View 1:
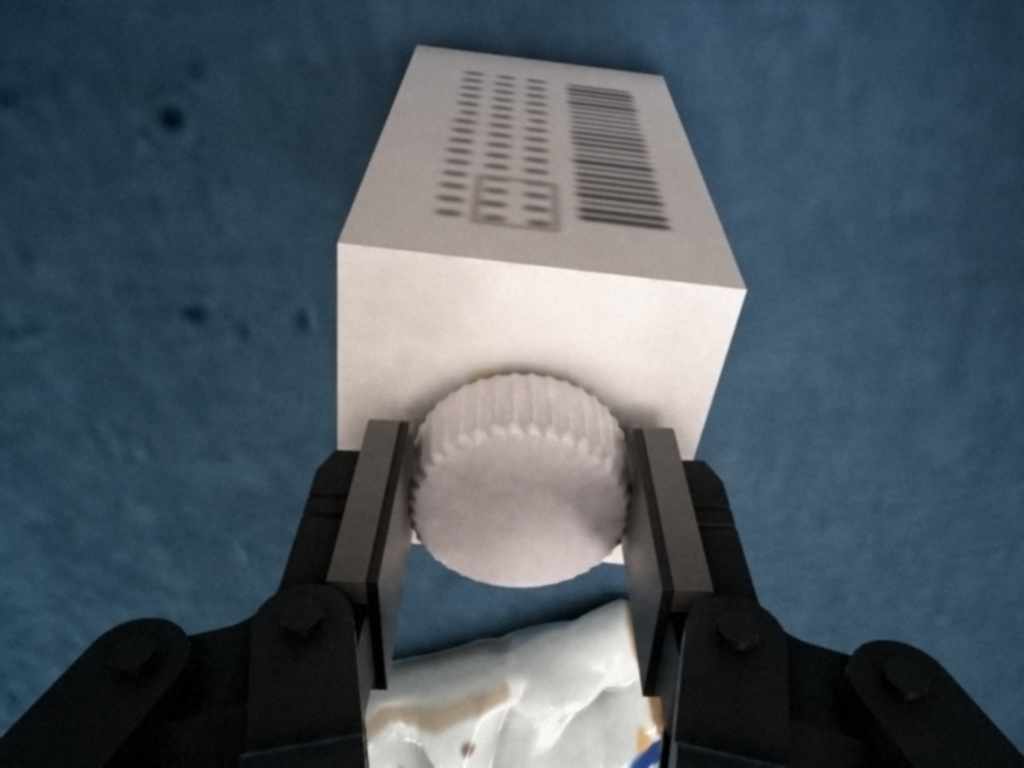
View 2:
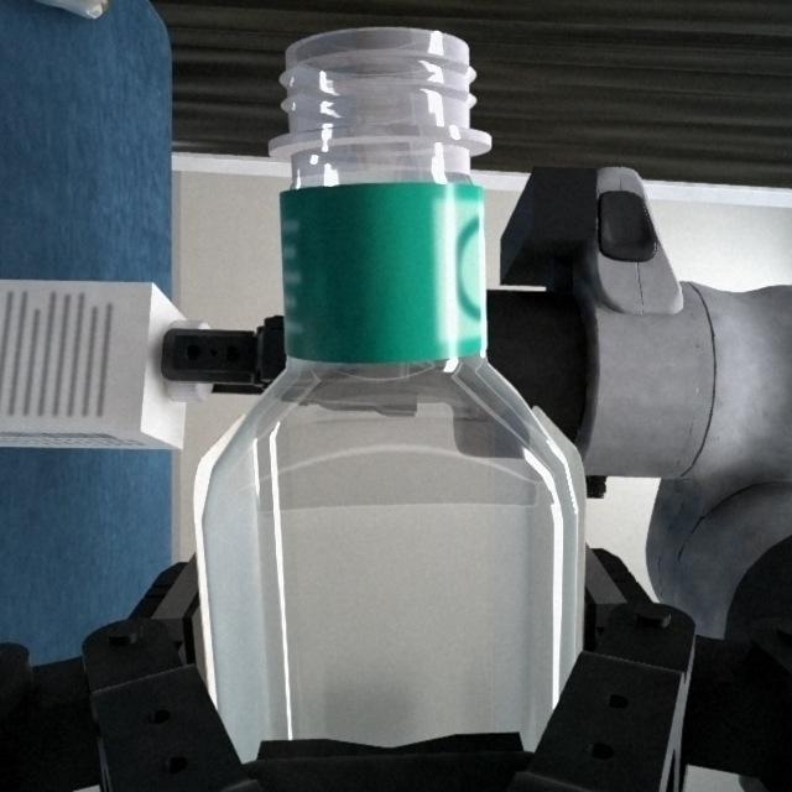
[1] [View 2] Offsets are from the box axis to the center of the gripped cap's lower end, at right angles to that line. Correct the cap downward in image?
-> Yes
